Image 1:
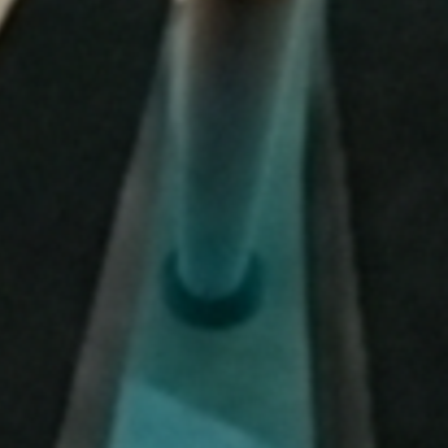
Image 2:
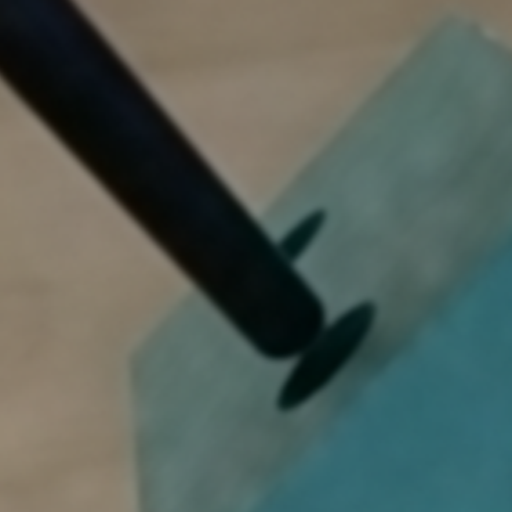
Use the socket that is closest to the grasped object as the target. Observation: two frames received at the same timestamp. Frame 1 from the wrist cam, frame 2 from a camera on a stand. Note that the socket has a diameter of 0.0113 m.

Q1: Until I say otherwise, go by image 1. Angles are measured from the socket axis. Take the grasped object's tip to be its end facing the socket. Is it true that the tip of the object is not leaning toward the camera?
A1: Yes
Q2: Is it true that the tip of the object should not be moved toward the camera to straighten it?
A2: No
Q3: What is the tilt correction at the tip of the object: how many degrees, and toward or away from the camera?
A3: 21° toward the camera
